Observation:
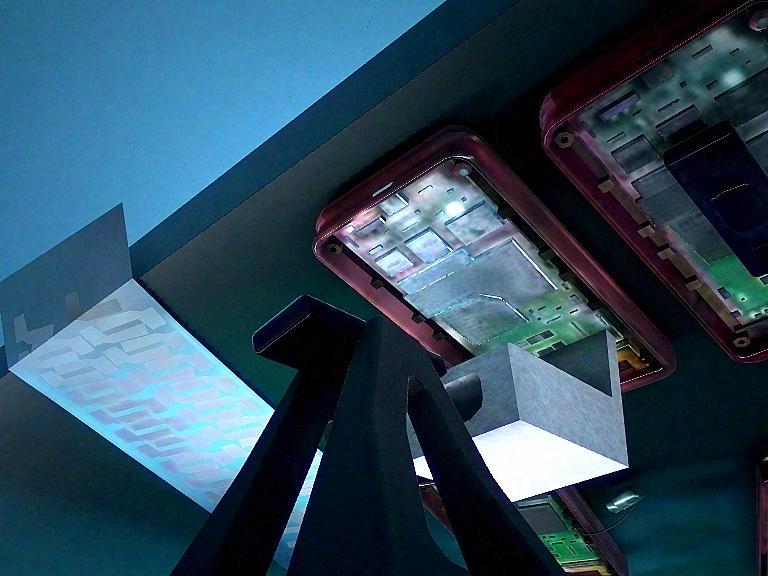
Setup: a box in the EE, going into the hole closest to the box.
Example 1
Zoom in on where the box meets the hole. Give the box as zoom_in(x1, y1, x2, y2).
zoom_in(170, 200, 540, 570)
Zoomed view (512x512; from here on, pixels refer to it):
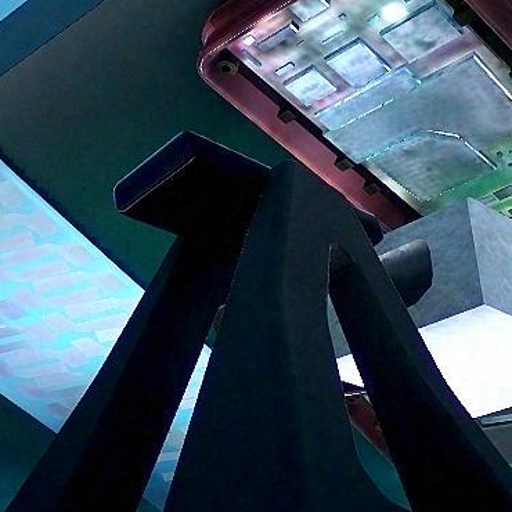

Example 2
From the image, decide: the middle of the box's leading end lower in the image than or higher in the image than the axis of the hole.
Higher

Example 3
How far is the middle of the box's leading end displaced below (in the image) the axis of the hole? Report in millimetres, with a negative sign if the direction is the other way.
-2.9

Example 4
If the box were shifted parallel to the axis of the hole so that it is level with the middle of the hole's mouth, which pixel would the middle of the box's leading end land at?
(393, 270)

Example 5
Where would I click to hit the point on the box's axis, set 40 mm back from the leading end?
(179, 183)

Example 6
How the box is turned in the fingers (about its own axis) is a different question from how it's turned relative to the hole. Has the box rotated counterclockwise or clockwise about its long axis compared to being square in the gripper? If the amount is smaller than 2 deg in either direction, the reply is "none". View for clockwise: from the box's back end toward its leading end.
Counterclockwise

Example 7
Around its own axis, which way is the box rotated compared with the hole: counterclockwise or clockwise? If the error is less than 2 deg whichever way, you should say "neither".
Counterclockwise

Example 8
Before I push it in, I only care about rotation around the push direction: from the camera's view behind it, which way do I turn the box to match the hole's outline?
Clockwise

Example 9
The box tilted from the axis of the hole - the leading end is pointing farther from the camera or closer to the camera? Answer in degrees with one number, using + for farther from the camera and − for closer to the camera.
5

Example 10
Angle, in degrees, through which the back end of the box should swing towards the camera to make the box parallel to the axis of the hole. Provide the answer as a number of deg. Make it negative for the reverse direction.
-5

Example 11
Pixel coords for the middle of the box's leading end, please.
(348, 251)

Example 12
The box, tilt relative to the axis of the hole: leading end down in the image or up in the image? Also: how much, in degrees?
Up, 1 deg

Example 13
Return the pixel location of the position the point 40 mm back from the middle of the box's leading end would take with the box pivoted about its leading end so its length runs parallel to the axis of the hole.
(166, 173)

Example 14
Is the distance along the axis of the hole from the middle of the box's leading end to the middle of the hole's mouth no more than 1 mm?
No

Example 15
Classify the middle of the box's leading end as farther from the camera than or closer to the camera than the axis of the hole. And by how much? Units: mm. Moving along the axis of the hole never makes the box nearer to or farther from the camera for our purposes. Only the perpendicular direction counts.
Closer, 0.9 mm

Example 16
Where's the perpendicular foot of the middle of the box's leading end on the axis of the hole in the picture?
(338, 266)

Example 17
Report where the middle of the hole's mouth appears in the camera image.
(383, 284)

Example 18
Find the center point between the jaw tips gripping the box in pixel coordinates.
(266, 203)

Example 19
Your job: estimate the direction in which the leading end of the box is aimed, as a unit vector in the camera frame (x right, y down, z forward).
[0.63, 0.33, 0.70]

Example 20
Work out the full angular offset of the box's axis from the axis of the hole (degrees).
5 deg
